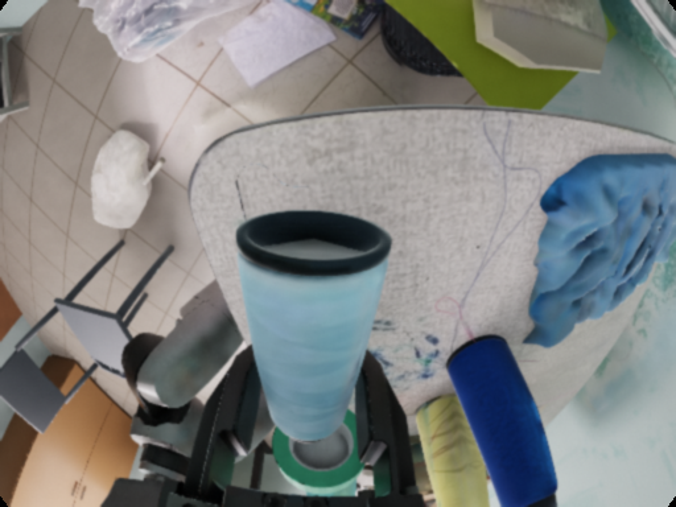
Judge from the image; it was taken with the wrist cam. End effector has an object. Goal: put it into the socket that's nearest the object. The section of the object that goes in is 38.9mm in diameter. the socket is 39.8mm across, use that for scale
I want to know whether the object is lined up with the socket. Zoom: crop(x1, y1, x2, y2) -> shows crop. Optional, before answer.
crop(90, 107, 490, 507)
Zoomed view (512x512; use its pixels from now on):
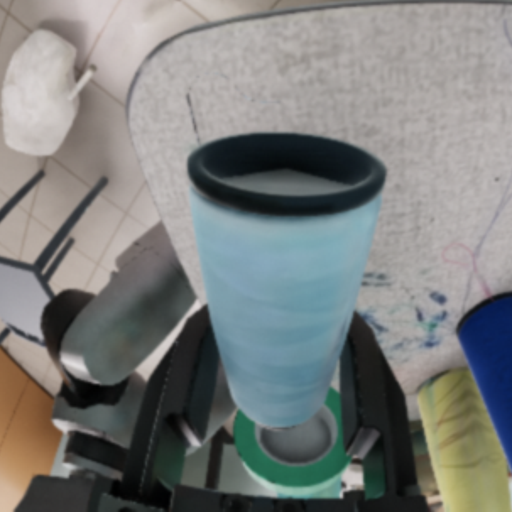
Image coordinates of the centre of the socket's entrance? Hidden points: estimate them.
(296, 429)
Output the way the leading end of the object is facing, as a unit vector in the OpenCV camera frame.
[-0.08, 0.92, 0.39]
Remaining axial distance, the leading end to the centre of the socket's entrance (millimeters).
Can't tell exactly from this far: about 29 to 51 mm. A closer look would settle it.
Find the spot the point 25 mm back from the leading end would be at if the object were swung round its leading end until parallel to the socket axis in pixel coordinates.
(276, 377)
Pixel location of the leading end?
(278, 403)
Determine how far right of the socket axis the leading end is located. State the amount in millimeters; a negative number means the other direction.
-7.8
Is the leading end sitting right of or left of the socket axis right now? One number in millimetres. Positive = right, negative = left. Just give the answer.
-7.8
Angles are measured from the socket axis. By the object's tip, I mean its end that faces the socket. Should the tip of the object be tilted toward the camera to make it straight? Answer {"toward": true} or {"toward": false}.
{"toward": false}
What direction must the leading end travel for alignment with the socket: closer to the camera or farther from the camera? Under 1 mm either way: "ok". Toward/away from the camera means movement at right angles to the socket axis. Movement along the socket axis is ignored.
farther
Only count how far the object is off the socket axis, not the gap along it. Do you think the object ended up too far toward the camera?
Yes
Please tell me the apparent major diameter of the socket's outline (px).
77
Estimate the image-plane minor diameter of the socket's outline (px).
67
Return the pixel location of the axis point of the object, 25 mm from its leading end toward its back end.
(279, 368)
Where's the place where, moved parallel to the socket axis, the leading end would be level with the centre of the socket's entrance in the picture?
(281, 434)
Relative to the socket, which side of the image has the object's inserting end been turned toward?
Left
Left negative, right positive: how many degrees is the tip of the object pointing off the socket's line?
-2°
